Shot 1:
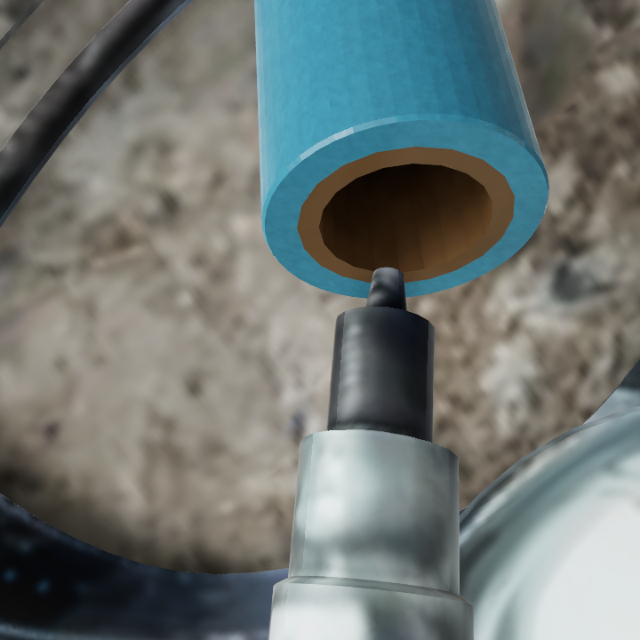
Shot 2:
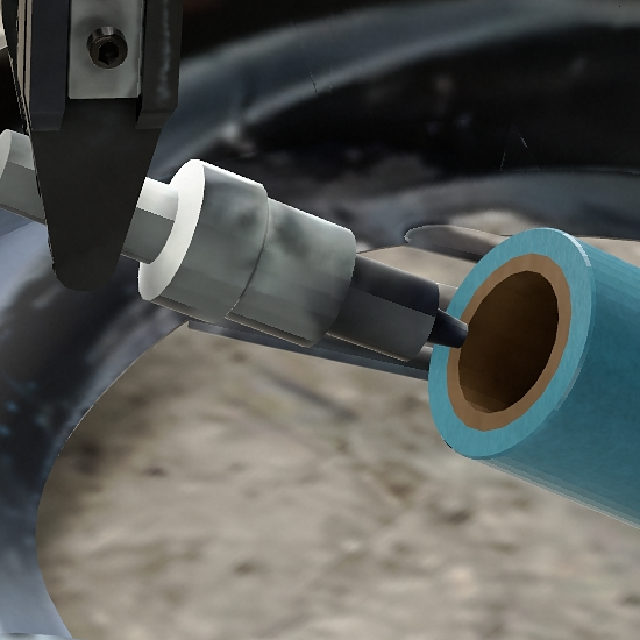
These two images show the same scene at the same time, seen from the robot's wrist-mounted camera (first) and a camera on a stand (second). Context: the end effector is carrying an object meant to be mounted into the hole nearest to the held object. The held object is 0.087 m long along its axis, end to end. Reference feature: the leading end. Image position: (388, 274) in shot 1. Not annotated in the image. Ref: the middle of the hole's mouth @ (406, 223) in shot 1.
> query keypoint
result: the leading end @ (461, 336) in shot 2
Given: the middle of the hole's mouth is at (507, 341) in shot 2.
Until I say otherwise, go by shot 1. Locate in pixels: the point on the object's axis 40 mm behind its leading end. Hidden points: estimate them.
(373, 605)

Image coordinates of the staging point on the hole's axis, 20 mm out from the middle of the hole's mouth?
(427, 359)

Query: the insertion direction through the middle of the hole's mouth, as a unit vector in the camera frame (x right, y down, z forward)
[-0.09, -0.85, 0.53]

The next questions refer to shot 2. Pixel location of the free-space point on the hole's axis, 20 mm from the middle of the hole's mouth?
(408, 297)

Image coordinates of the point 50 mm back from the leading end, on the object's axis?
(169, 228)

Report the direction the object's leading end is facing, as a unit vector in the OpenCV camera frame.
[0.86, 0.31, 0.40]

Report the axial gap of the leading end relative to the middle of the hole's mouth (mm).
6 mm

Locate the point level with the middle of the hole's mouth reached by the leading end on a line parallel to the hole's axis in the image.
(489, 348)

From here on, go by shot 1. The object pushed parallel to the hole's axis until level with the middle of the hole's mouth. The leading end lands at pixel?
(383, 239)

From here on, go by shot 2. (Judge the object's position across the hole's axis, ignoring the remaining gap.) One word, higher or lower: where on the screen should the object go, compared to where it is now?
higher

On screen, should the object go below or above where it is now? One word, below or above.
above

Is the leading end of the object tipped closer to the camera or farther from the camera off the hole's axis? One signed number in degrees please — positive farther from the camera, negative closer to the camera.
-10

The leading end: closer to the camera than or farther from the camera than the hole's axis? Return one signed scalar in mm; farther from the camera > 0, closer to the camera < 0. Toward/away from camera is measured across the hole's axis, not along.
4

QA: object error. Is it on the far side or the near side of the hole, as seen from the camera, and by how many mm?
Far side, 4 mm
